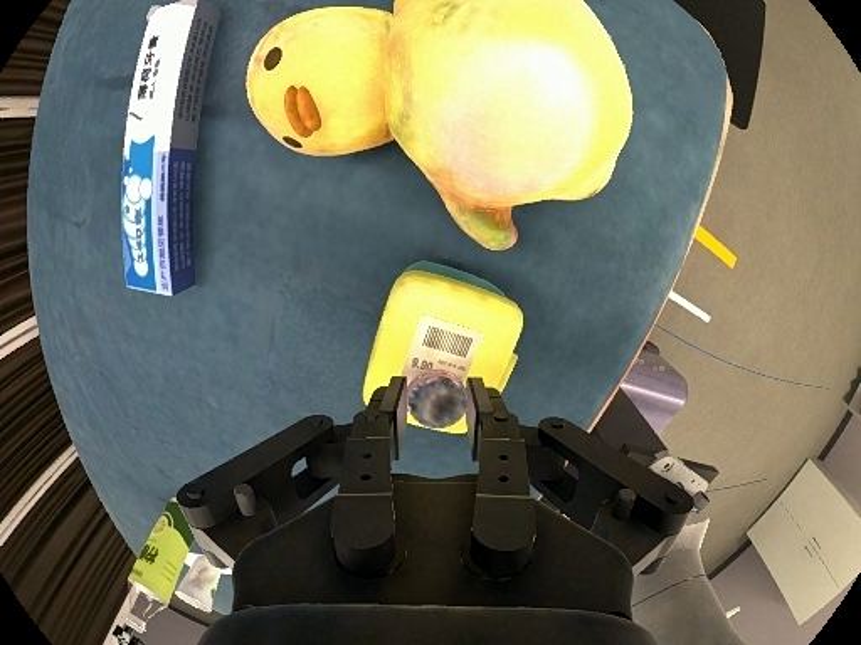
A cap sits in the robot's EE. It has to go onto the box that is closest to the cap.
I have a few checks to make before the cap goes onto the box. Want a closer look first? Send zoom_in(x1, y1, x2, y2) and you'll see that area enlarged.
zoom_in(290, 220, 550, 480)
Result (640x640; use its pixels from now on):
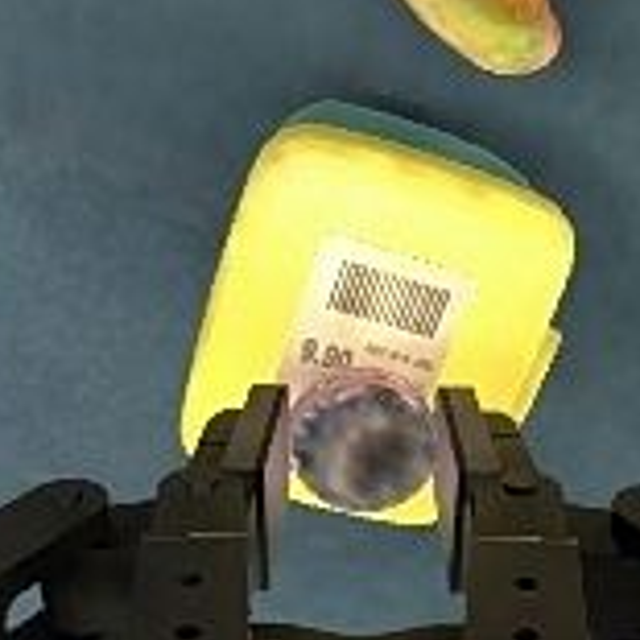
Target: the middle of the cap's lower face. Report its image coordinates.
(361, 431)
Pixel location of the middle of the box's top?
(367, 365)
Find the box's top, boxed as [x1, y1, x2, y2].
[196, 168, 559, 520]
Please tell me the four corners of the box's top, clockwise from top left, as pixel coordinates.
(282, 168), (559, 256), (434, 520), (196, 457)
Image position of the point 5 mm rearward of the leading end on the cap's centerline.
(361, 444)
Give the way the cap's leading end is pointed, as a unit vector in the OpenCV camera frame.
[0.03, -0.30, 0.95]
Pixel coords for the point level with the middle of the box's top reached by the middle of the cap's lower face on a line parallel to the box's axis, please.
(361, 370)
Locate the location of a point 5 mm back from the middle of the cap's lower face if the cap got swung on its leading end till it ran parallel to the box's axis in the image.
(361, 446)
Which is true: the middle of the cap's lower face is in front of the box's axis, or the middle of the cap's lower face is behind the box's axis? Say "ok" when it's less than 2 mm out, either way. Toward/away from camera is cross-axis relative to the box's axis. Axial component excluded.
ok
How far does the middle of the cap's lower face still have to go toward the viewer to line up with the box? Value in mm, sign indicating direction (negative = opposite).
+1.2
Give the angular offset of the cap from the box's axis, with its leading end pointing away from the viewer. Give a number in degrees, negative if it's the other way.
+5
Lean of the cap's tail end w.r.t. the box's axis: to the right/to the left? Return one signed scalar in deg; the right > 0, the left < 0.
-1
